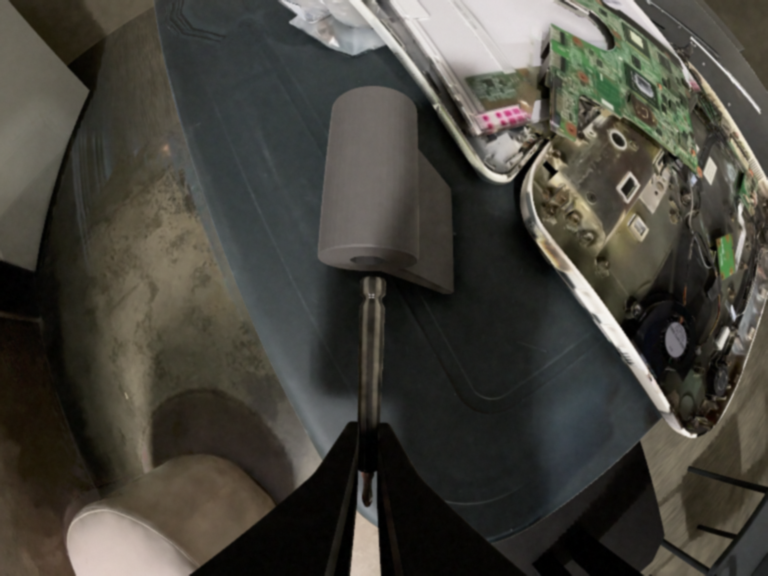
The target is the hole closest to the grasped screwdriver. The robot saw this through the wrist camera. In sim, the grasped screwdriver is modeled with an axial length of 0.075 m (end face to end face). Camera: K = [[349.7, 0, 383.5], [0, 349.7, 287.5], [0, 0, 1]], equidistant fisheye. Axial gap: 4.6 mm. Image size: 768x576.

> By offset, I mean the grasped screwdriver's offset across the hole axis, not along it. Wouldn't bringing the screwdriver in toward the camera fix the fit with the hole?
Yes
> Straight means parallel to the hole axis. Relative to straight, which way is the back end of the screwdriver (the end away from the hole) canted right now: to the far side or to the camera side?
Far side
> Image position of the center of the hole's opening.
[367, 260]
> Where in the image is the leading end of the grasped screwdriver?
[373, 278]
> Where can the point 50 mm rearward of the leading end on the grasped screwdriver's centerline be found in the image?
[368, 438]
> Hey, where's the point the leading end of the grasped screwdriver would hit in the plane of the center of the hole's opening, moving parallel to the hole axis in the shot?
[373, 263]
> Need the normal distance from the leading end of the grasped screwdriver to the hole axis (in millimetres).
4 mm
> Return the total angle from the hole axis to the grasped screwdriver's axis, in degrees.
3°
